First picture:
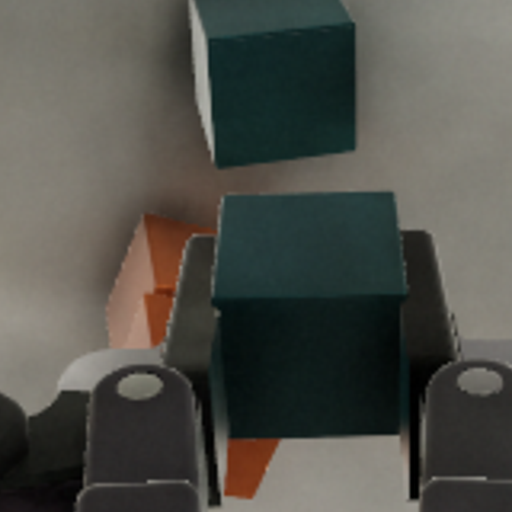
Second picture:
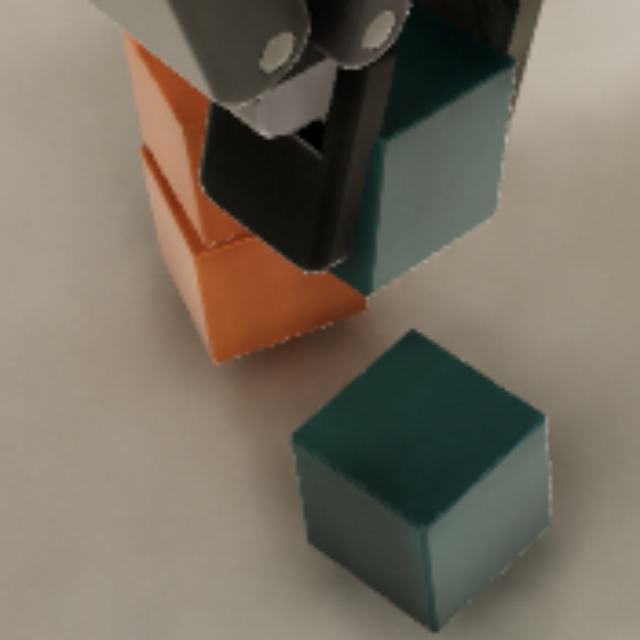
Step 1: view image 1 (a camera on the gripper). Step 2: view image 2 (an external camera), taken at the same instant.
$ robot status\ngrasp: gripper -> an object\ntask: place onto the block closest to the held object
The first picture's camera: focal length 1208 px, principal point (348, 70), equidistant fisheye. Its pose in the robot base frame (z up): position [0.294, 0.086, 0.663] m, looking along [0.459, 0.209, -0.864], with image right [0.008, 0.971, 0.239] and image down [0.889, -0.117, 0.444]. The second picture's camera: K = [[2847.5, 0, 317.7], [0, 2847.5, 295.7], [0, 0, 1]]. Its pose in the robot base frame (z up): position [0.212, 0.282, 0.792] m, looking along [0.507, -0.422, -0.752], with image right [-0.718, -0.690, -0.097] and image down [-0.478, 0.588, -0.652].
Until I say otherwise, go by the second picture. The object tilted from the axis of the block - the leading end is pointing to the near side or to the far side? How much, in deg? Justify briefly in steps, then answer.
Leading end at (362, 211)
10 mm back along its center line: (367, 150)
If it were straight, that would be at (355, 158)
The difference has a component of 7.3 px to the far side
At about 5.63 px/mm, that's 7.3 / 5.63 = 1.3 mm
Its rear end leans asin(1.3 / 10) = 7° that way, so its leading end points to the near side
Answer: Near side, 7°
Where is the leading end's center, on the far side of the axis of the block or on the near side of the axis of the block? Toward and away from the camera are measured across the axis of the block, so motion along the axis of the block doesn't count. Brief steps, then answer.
The second picture: leading end at (362, 211), block at (417, 424)
The first picture: leading end at (310, 261), block at (284, 98)
Let g be the gap along the axis, d the offset away from the second picture's camera, and s the offset to the right in the second picture
s ≈ -3.9 mm
In the second picture it looks 28.4 mm out along the axis: 0.62 g + 0.78 d + 0.01 s = 28.4
In the first picture it looks -5.9 mm across the axis (right is positive): -0.86 d - 0.5 s = -5.9
Solving: g = 34.4 mm, d = 9.1 mm
Answer: Far side
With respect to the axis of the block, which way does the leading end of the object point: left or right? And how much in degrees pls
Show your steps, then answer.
Leading end at (362, 211)
10 mm back along its center line: (367, 150)
If it were straight, that would be at (355, 158)
The difference has a component of 12.7 px right
At about 7.81 px/mm, that's 12.7 / 7.81 = 1.6 mm
Its rear end leans asin(1.6 / 10) = 9° that way, so its leading end points left
Answer: Left, 9°
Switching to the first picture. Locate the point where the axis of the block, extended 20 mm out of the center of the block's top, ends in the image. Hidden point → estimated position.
(309, 158)
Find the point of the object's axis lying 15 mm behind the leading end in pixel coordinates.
(311, 323)
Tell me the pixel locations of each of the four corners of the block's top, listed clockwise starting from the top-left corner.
(205, 39), (357, 22), (358, 153), (214, 172)
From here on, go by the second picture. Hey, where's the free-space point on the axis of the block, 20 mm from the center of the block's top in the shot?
(407, 330)
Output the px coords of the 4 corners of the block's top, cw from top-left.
(285, 434), (412, 323), (550, 413), (423, 531)
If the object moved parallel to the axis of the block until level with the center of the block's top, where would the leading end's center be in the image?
(383, 376)
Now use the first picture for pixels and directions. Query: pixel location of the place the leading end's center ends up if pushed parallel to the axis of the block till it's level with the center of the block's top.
(269, 148)
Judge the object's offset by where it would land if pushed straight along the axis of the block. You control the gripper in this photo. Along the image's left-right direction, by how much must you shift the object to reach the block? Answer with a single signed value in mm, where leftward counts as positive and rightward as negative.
-5.7 mm
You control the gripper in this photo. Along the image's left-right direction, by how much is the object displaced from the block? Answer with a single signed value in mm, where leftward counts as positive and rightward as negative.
+5.7 mm
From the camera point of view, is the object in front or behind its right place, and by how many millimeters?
Behind, 8.2 mm
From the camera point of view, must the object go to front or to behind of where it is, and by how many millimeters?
To front, 8.2 mm
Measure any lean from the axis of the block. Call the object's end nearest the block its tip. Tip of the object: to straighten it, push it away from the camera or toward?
Toward
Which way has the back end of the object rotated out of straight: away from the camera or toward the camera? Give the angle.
Toward the camera, 4°
